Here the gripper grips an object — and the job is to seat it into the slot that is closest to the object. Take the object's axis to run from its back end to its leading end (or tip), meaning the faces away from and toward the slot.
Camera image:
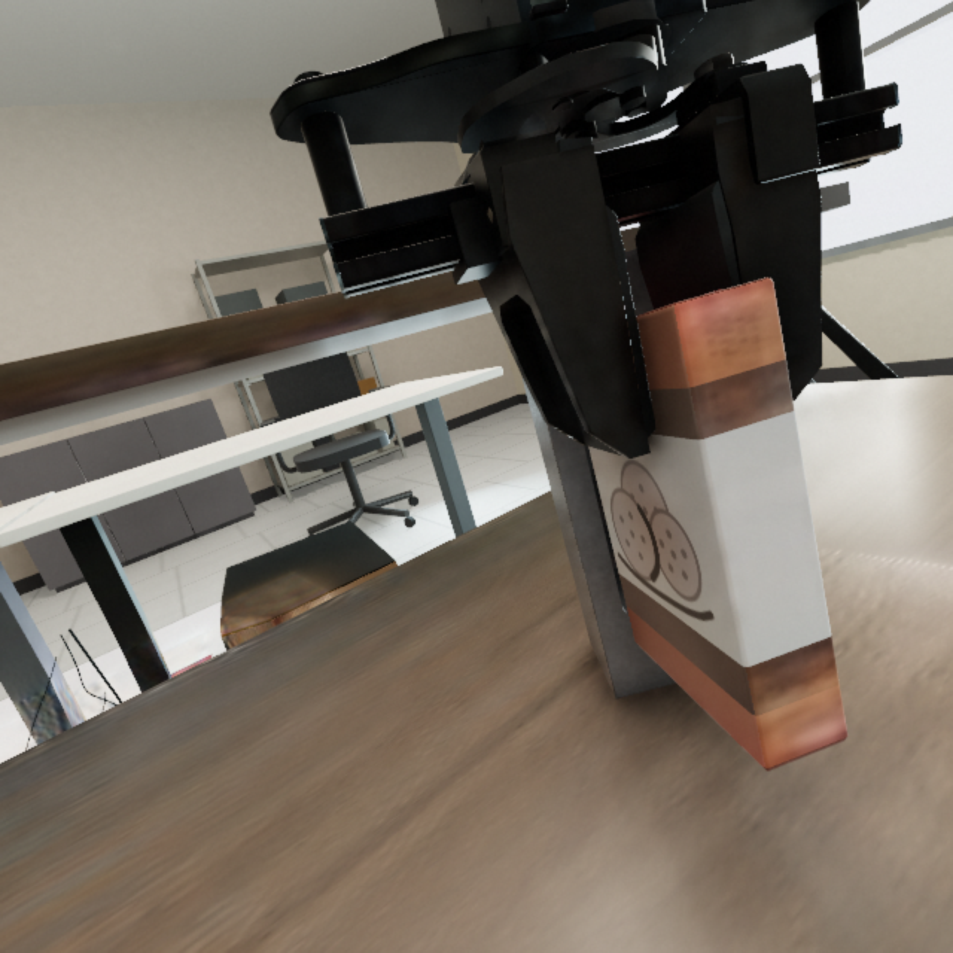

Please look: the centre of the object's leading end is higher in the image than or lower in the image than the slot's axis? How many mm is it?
Higher, 1 mm
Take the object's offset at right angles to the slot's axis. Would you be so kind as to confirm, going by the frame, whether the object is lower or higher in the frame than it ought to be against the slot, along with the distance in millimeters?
Higher, 1 mm
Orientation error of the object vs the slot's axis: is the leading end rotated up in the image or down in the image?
Down
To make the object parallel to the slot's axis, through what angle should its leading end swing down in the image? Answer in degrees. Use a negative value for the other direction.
-6
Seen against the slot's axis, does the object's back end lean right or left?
Right
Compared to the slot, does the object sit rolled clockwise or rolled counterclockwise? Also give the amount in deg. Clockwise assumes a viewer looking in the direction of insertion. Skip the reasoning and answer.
Clockwise, 1 deg
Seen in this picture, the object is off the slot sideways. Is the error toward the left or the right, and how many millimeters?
Toward the left, 3 mm
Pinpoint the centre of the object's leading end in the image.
(631, 492)
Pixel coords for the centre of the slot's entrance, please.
(625, 480)
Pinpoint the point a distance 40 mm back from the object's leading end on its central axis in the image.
(741, 534)
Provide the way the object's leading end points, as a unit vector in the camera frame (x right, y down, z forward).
[-0.16, -0.14, 0.98]
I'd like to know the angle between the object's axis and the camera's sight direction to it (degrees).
27 deg
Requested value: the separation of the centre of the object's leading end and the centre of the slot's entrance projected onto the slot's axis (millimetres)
14 mm
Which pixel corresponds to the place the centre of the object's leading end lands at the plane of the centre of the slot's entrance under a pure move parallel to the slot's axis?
(613, 476)
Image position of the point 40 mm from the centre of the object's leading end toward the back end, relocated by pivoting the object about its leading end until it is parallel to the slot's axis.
(711, 561)
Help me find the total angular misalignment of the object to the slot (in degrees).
9 deg
